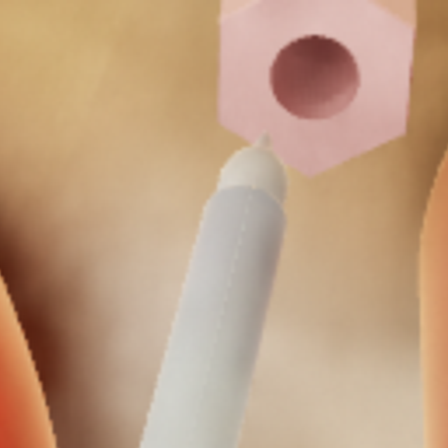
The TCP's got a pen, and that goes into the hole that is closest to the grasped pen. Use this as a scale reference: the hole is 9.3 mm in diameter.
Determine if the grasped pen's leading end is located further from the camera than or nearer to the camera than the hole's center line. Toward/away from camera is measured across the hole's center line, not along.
Further

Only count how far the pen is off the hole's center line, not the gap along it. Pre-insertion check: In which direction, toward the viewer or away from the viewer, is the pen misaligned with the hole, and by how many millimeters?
Away from the viewer, 1.8 mm

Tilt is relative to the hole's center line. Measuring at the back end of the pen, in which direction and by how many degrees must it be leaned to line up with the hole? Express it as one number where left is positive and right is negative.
-6°

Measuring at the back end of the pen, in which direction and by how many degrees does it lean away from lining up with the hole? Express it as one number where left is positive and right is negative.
+6°

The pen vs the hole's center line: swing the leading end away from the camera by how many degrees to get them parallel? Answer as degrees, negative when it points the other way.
10

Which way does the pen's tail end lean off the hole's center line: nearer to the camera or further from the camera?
Further
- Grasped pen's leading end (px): (267,132)
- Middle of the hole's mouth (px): (314,78)
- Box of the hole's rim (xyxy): [269, 35, 359, 120]
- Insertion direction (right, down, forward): [0.04, -0.66, 0.75]
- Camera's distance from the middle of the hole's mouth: 20.3 cm
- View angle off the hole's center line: 25°
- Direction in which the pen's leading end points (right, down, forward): [0.14, -0.76, 0.63]
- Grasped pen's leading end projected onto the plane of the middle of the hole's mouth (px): (270,91)
